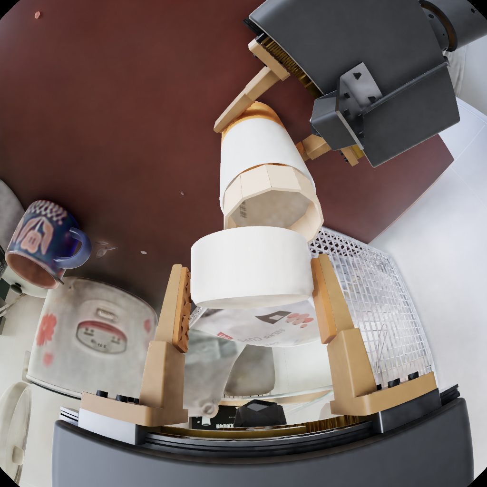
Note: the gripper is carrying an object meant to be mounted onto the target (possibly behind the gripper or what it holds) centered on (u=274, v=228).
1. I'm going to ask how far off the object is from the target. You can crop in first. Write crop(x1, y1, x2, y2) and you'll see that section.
crop(110, 80, 380, 350)
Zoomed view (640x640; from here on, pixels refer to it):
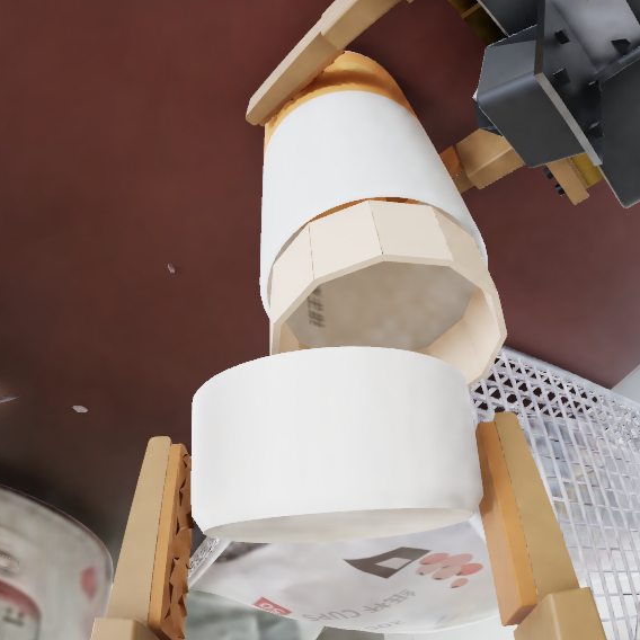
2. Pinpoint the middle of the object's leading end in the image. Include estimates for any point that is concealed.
(330, 405)
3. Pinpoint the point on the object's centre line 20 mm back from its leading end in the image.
(337, 511)
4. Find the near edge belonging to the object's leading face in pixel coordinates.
(308, 349)
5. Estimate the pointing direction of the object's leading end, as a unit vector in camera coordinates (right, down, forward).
[-0.06, -0.93, 0.36]
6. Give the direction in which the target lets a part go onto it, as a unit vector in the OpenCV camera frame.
[-0.06, -0.77, 0.63]
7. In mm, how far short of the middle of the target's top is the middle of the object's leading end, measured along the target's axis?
10 mm
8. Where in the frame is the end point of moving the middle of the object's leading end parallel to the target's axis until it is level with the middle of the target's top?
(326, 366)
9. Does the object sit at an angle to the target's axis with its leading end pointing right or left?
Right
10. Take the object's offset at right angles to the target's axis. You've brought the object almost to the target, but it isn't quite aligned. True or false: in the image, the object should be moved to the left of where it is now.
False
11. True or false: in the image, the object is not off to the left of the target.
False
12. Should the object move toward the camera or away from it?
toward
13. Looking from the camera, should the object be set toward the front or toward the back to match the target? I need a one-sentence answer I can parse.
It should be set toward the front.
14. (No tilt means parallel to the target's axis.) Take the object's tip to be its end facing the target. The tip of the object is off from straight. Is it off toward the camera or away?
toward
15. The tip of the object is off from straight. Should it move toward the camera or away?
away
